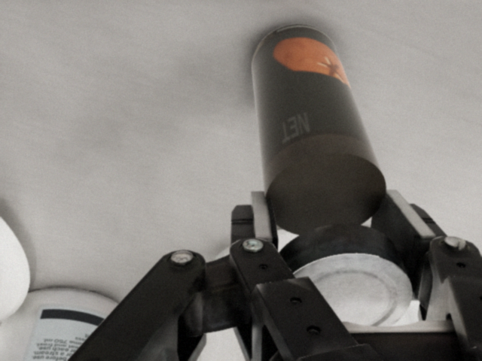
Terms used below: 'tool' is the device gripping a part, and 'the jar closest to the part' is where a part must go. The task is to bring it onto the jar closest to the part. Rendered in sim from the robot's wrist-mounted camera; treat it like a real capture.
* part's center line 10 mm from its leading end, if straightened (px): [340, 299]

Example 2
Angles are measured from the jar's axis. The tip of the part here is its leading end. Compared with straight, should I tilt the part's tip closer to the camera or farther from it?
Closer to the camera.
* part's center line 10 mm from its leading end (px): [340, 296]
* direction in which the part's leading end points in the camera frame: [-0.04, -0.60, 0.80]
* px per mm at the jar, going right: 3.0
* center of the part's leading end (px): [334, 271]
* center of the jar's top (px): [325, 198]

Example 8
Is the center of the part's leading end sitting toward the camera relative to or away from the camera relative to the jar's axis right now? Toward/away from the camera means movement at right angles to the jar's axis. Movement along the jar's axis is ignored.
away

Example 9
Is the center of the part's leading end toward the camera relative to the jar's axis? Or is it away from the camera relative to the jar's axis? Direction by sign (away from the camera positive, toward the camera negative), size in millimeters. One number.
9.7

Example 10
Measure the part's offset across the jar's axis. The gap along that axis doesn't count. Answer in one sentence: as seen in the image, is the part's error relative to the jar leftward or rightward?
Its error is leftward.

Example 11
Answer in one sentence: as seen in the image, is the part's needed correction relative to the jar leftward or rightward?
Its needed correction is rightward.
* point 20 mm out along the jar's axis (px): [335, 246]
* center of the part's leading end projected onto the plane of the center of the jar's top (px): [323, 218]
